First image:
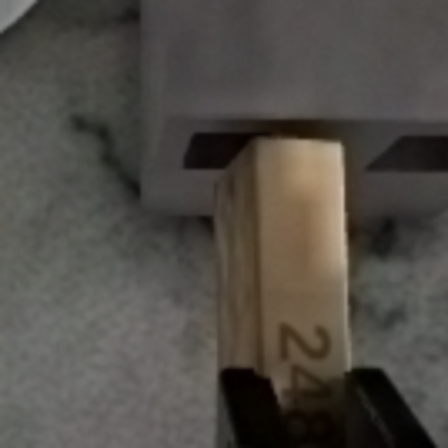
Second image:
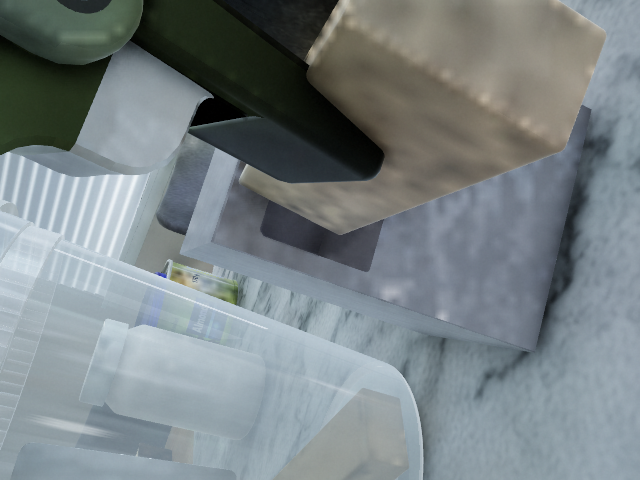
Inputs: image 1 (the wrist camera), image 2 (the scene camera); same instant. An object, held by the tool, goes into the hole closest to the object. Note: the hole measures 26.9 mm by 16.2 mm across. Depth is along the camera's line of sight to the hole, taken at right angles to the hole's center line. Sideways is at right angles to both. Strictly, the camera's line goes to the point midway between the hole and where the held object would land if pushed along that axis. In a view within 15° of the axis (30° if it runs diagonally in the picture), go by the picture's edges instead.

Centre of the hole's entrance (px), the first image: (234, 152)
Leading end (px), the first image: (274, 161)
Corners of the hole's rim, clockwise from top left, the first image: (193, 132), (297, 133), (269, 169), (179, 168)
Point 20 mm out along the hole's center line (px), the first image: (234, 270)
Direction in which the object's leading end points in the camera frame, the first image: [0.00, -0.99, 0.11]
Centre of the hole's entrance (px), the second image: (325, 219)
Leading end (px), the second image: (303, 181)
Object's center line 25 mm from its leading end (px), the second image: (336, 155)
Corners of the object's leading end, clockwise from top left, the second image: (265, 124), (366, 179), (340, 236), (236, 183)
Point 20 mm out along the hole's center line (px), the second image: (361, 209)
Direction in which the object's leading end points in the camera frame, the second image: [-0.26, 0.09, 0.96]
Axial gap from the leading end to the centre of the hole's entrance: 3.4 mm
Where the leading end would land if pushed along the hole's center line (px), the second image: (298, 183)
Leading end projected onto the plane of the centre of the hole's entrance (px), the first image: (274, 141)
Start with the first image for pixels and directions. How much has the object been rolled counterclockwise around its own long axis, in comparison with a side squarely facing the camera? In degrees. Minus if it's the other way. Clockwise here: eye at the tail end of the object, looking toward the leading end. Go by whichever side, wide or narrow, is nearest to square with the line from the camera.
-17
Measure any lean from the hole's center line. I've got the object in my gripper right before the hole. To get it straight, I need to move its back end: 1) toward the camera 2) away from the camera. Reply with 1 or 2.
2
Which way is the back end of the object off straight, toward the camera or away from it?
Toward the camera, by 5°.
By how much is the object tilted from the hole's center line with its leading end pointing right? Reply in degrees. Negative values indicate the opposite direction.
-1
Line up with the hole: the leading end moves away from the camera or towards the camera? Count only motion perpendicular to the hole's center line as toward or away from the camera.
Away
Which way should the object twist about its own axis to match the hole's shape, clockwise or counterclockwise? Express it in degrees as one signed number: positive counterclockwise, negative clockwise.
+8
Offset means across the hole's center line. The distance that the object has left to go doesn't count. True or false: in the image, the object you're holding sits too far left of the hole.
False
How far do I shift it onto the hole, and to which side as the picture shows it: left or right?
6.5 mm to the left
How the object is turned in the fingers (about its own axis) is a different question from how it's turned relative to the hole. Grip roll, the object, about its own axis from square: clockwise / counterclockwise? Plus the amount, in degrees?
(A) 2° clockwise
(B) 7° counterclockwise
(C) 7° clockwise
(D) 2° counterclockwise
C
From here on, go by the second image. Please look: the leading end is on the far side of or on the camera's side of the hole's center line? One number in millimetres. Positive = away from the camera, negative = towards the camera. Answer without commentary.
-2.9
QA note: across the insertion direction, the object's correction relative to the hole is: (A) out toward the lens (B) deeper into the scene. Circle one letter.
B
